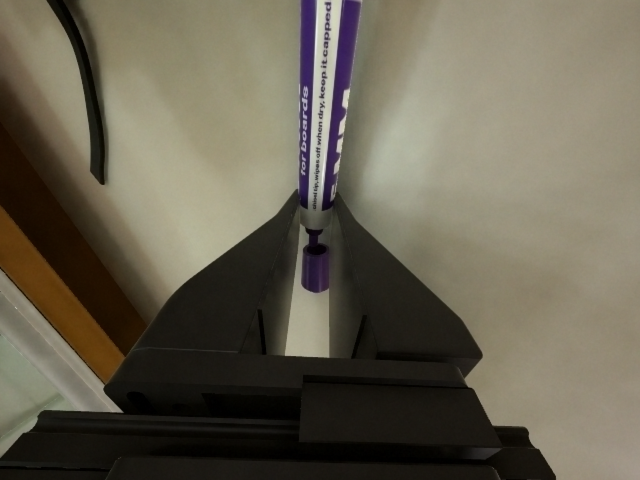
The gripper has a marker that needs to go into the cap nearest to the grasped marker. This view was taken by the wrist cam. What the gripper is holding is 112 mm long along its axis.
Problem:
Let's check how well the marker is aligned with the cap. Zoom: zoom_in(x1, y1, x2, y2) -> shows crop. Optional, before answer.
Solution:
zoom_in(260, 170, 360, 270)
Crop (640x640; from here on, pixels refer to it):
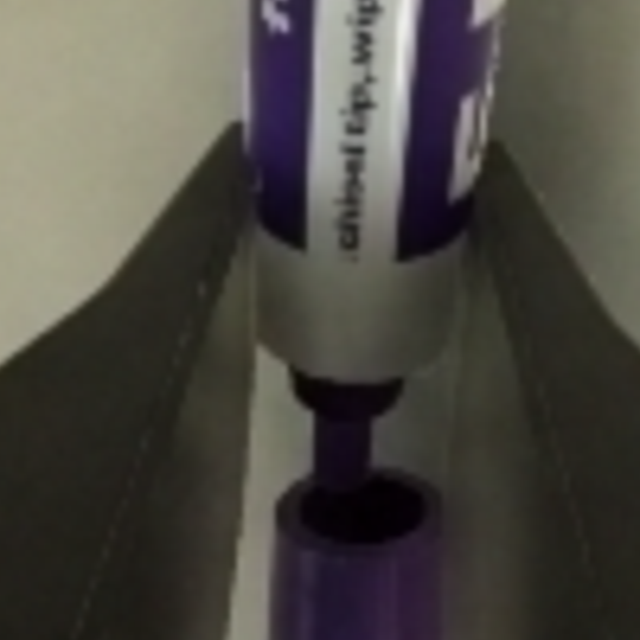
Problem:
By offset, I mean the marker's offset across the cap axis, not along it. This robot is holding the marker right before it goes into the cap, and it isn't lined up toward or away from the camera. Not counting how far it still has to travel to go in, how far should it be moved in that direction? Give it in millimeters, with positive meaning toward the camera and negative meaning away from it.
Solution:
+2 mm
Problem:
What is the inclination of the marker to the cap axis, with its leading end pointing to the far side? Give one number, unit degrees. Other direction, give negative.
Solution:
14
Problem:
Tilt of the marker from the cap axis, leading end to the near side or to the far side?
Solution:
far side
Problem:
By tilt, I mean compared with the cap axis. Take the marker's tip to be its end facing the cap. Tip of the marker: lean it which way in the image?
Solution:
Right
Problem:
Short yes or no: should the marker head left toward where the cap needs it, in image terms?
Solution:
No
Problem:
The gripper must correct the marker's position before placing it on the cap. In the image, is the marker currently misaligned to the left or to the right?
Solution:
To the left
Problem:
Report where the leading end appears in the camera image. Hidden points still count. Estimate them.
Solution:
(338, 488)
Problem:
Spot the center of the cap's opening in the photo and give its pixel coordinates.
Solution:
(362, 508)
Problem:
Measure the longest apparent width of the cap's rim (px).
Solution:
130 px
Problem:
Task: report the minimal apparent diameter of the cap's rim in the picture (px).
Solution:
69 px
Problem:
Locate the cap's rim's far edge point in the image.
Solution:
(361, 474)
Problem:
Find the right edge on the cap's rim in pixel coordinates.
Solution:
(428, 508)
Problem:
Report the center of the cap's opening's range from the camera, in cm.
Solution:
12.4 cm
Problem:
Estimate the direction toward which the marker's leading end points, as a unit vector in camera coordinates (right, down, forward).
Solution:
[-0.07, 0.72, 0.69]
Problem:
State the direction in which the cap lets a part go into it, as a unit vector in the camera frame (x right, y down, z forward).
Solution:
[-0.01, 0.87, 0.50]
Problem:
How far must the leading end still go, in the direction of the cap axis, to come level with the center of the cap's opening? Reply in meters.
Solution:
0.001 m
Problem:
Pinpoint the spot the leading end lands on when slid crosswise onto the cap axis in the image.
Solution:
(362, 501)
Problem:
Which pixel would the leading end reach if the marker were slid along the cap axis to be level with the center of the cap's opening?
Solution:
(338, 494)
